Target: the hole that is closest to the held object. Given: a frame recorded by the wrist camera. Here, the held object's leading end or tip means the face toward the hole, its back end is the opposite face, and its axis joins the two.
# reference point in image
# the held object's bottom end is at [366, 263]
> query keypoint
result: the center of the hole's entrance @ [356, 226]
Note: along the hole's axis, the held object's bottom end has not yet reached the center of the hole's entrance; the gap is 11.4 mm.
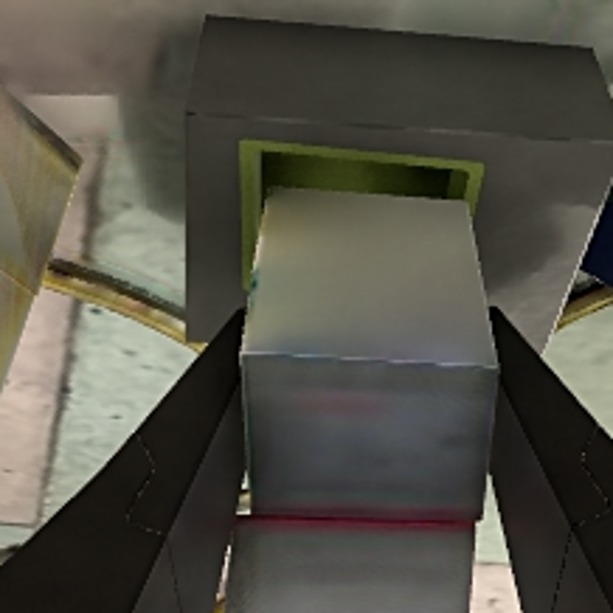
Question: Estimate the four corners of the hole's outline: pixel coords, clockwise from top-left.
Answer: [254, 150], [477, 165], [443, 291], [246, 282]

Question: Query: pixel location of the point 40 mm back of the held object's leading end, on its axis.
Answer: [366, 431]

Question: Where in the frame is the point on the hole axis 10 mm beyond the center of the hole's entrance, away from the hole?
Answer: [357, 264]

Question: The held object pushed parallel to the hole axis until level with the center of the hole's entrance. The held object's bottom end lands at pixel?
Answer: [365, 219]

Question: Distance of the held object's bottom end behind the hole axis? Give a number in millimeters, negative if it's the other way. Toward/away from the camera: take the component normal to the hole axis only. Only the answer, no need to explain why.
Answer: -1.9

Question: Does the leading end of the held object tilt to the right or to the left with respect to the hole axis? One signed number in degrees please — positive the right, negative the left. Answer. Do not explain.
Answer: 1

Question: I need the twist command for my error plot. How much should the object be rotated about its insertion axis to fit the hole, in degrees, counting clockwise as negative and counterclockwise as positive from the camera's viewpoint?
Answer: -3°

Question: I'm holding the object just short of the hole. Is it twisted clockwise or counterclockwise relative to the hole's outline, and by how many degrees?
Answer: Counterclockwise, 3 degrees.

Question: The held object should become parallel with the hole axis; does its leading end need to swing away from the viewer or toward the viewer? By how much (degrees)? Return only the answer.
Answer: toward, 12°

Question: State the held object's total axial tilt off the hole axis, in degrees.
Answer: 12°
